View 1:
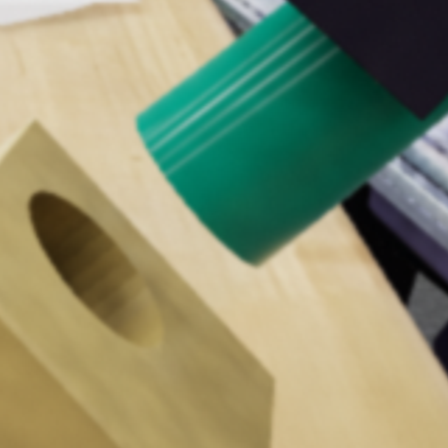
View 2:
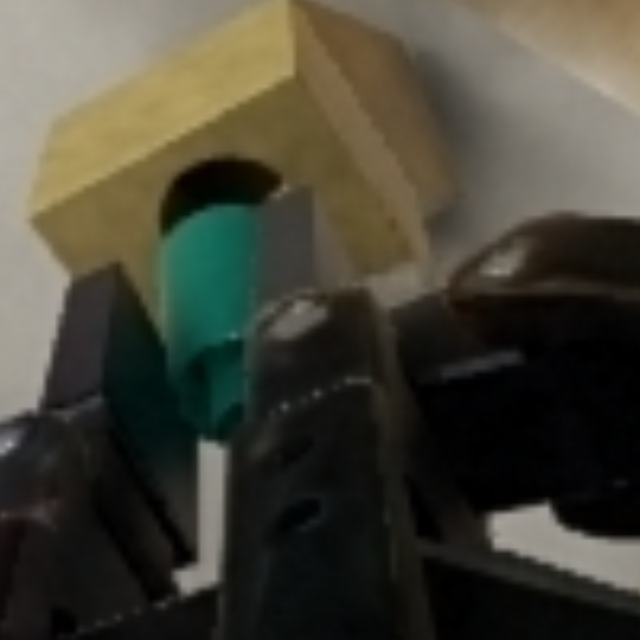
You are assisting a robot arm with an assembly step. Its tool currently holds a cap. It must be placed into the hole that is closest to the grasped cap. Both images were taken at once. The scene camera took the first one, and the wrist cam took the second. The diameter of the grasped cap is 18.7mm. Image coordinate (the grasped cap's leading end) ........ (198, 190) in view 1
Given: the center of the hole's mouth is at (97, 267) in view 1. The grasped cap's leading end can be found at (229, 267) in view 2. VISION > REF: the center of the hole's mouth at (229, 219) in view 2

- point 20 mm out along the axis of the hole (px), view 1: (251, 142)
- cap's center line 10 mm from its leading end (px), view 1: (281, 125)
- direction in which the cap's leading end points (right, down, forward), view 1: [-0.72, 0.62, 0.32]
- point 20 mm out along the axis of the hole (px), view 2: (228, 291)
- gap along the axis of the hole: 13.0 mm
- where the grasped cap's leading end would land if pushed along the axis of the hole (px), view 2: (229, 222)
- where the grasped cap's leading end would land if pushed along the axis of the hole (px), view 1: (99, 271)
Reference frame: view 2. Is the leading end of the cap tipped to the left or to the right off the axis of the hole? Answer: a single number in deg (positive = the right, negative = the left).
-4
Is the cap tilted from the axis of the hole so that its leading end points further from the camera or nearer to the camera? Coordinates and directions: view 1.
nearer
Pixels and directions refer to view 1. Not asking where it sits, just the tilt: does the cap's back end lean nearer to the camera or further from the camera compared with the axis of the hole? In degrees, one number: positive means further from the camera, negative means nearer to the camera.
4
